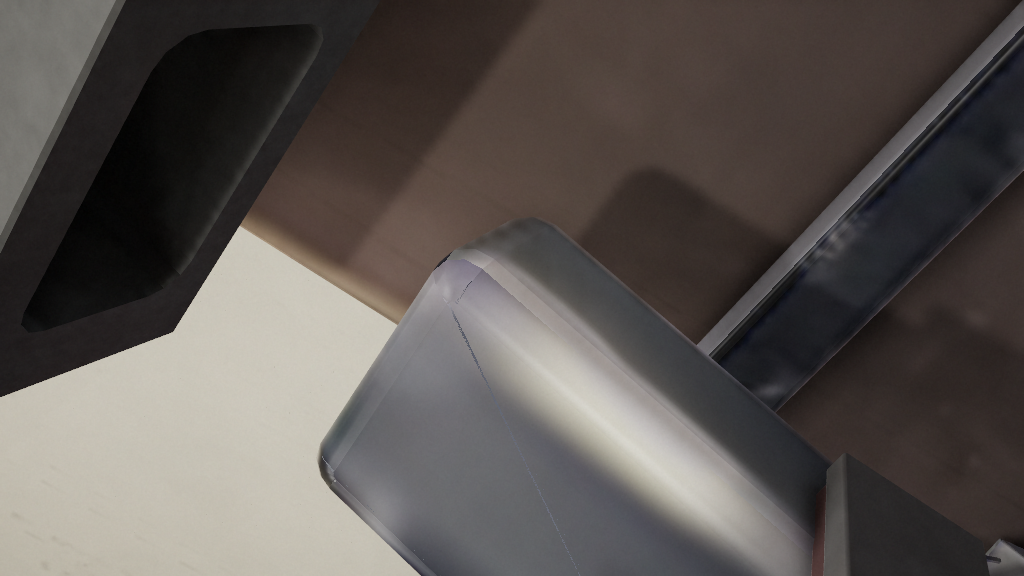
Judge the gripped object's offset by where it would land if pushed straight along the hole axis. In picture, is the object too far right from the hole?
Yes

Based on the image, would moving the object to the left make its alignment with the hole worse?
No

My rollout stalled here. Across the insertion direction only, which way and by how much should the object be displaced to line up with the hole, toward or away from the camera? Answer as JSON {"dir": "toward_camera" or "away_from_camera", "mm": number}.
{"dir": "toward_camera", "mm": 28.5}

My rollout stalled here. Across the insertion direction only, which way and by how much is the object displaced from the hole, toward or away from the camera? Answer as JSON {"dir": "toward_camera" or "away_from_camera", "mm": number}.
{"dir": "away_from_camera", "mm": 28.5}

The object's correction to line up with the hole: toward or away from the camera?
Toward

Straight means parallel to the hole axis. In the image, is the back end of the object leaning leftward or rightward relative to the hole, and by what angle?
Rightward, 3°

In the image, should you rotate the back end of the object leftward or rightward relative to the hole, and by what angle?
Leftward, 3°

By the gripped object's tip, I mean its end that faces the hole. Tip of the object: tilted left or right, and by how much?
Left by 3°
